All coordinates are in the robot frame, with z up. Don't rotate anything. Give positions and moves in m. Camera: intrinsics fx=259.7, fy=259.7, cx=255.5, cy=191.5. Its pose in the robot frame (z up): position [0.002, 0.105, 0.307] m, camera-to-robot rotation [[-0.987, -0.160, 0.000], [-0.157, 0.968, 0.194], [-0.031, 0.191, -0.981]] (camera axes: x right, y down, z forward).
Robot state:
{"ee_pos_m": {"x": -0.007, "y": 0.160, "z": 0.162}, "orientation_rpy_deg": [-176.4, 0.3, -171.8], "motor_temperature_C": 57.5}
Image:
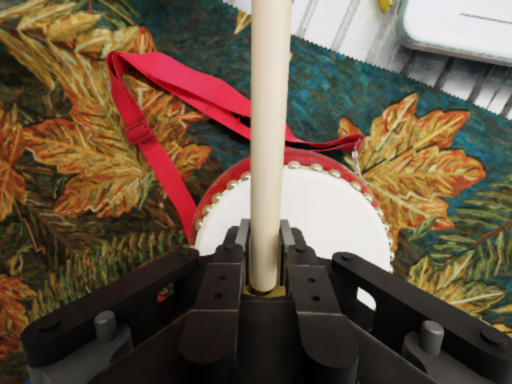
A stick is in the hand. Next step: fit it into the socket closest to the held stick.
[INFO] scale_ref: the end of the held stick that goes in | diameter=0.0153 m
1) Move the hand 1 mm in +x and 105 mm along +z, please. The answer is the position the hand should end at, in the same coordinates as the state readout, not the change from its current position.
{"x": -0.006, "y": 0.160, "z": 0.267}

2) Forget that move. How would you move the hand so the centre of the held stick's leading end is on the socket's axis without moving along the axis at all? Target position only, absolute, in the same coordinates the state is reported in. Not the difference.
{"x": -0.005, "y": 0.159, "z": 0.159}
